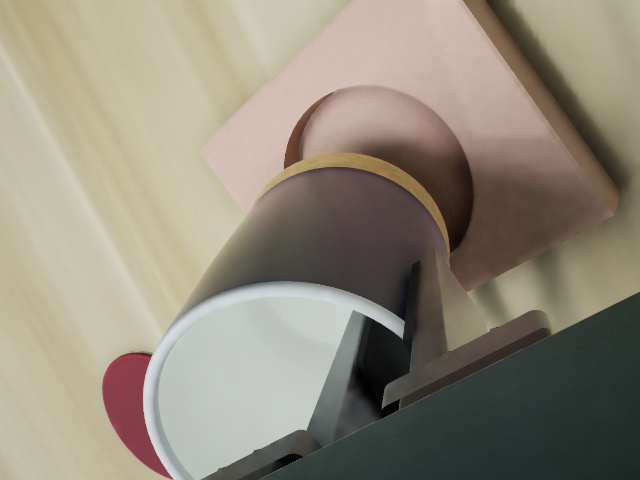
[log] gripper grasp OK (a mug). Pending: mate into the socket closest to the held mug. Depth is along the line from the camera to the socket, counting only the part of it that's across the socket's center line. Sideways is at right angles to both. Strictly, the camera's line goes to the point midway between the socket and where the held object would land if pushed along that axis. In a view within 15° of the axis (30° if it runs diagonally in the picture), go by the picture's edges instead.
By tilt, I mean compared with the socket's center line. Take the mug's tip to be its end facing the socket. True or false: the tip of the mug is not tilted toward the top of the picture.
False
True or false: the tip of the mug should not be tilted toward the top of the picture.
True
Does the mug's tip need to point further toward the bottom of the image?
Yes
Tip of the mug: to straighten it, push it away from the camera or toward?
Toward
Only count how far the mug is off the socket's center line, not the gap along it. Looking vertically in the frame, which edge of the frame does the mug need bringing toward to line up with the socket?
The top edge
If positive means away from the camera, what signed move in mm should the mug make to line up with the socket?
-16.4 mm
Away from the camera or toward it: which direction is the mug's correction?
Toward the camera.
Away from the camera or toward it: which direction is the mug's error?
Away from the camera.
